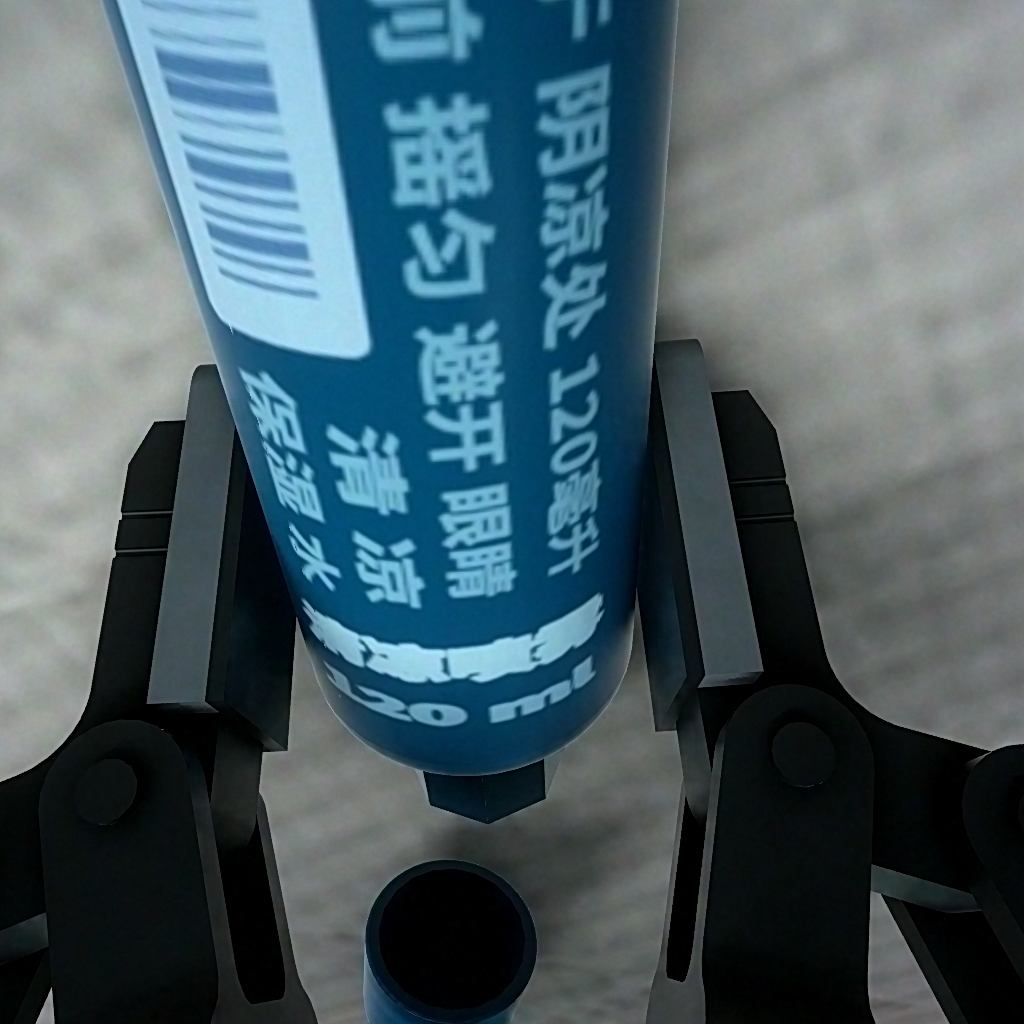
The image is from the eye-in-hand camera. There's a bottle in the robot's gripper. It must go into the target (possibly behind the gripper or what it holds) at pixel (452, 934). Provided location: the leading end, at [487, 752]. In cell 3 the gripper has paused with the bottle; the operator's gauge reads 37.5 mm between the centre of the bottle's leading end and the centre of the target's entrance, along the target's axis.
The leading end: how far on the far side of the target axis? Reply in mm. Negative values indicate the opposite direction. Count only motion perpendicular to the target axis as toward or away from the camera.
5.5
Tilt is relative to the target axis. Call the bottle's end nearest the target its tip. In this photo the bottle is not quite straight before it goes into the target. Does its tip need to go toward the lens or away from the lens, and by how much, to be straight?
Toward the lens, 11.0°
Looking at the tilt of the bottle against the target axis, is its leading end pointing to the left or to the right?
right
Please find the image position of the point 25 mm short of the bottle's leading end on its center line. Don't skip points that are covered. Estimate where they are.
[474, 642]
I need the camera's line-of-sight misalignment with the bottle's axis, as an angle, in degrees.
32.5
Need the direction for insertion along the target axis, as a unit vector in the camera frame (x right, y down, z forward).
[-0.17, 0.82, 0.55]
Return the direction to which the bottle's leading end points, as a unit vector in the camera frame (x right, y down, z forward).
[0.05, 0.73, 0.68]
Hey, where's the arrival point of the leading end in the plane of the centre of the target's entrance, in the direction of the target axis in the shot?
[453, 903]
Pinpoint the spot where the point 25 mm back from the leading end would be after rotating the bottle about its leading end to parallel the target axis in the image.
[516, 621]
